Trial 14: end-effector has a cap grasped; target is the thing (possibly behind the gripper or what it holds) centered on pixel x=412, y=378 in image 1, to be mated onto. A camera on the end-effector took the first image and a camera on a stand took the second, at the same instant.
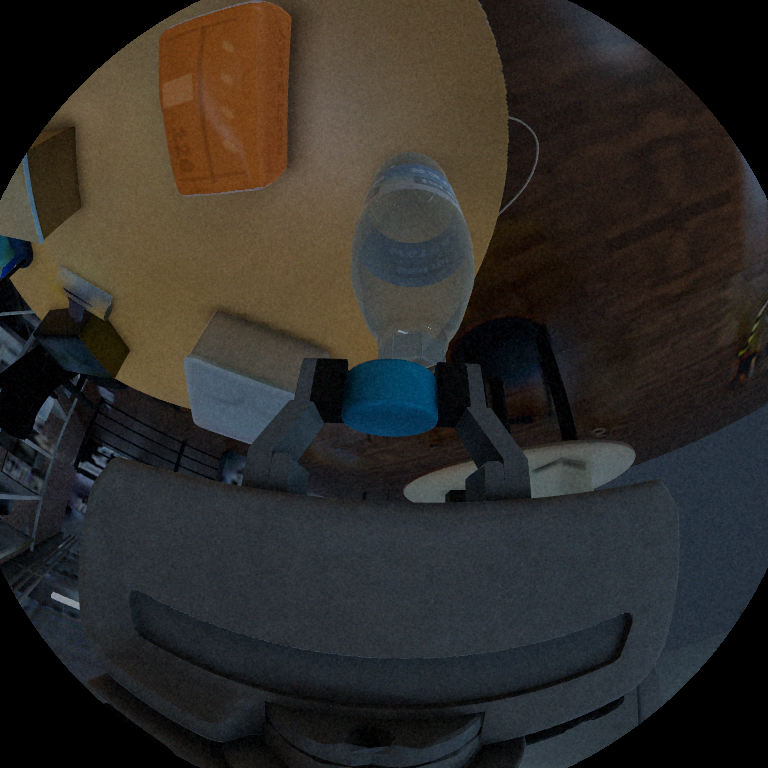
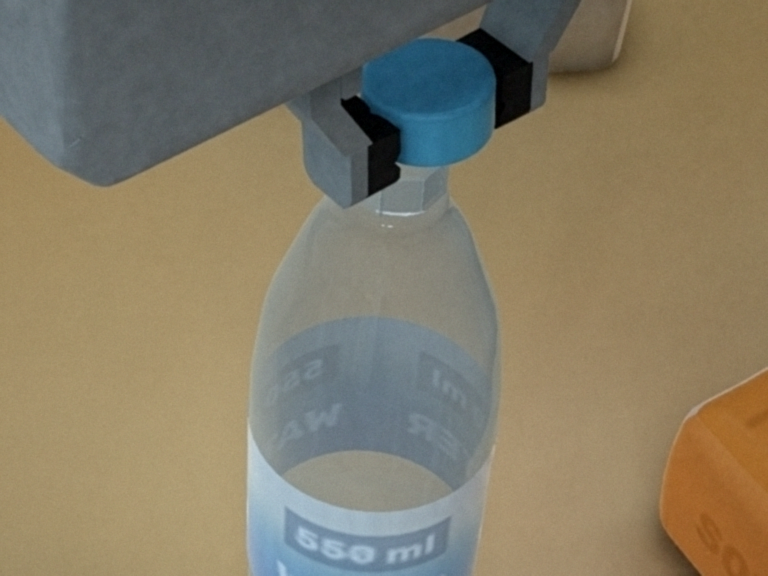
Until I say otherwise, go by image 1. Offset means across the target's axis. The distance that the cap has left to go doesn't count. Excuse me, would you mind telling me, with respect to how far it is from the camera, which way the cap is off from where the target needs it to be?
Too near the camera
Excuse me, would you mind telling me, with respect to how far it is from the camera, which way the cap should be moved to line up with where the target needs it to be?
Farther from the camera
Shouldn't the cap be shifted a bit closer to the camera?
No
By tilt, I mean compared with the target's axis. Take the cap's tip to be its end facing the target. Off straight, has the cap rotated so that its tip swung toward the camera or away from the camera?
Toward the camera
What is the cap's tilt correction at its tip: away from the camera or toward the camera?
The tip needs 7° away from the camera.
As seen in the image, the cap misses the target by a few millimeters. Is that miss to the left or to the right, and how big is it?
To the left, 7 mm
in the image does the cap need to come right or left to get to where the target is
right
